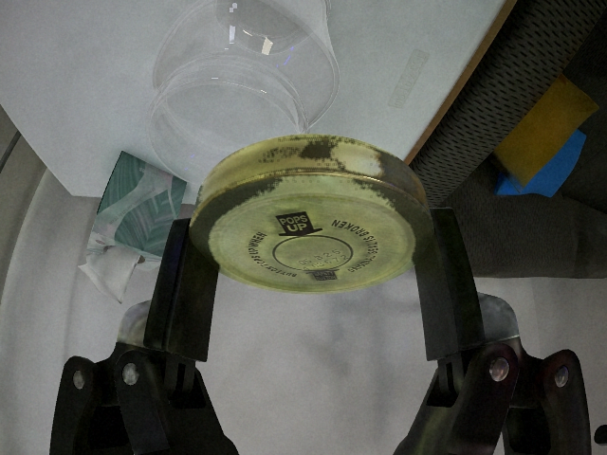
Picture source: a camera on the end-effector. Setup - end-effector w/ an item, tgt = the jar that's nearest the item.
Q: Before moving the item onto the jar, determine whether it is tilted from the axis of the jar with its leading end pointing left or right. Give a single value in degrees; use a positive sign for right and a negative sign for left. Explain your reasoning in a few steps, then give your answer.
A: Leading end at (311, 223)
10 mm back along its center line: (311, 254)
If it were straight, that would be at (311, 256)
The difference has a component of 0.6 px left
At about 3.61 px/mm, that's 0.6 / 3.61 = 0.2 mm
Its back end leans asin(0.2 / 10) = 1° that way, so its leading end points right
Final answer: 1
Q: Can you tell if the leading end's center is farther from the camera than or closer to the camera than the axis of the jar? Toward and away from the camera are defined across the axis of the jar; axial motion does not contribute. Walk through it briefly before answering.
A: Leading end at (311, 223), jar at (222, 148)
Gap along the axis ≈ 29.6 mm
Pushed straight on, it lands at (312, 146)
Its miss has a component of 13.1 px closer to the camera
Scale that way ≈ 1.9 px/mm
Offset = 13.1 / 1.9 = 6.9 mm
Final answer: closer
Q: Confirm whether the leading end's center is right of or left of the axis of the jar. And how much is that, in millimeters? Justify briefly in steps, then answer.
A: Leading end at (311, 223), jar at (222, 148)
Gap along the axis ≈ 29.6 mm
Pushed straight on, it lands at (312, 146)
Its miss has a component of 89.8 px right
Scale that way ≈ 2.87 px/mm
Offset = 89.8 / 2.87 = 31.3 mm
Final answer: 31.3 mm right
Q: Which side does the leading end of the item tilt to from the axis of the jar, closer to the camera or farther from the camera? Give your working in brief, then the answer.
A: Leading end at (311, 223)
10 mm back along its center line: (311, 254)
If it were straight, that would be at (311, 256)
The difference has a component of 1.6 px closer to the camera
At about 1.48 px/mm, that's 1.6 / 1.48 = 1.1 mm
Its back end leans asin(1.1 / 10) = 6° that way, so its leading end points farther from the camera
Final answer: farther
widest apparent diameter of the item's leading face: 228 px
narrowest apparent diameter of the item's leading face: 136 px
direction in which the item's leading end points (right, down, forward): [0.02, -0.85, 0.53]
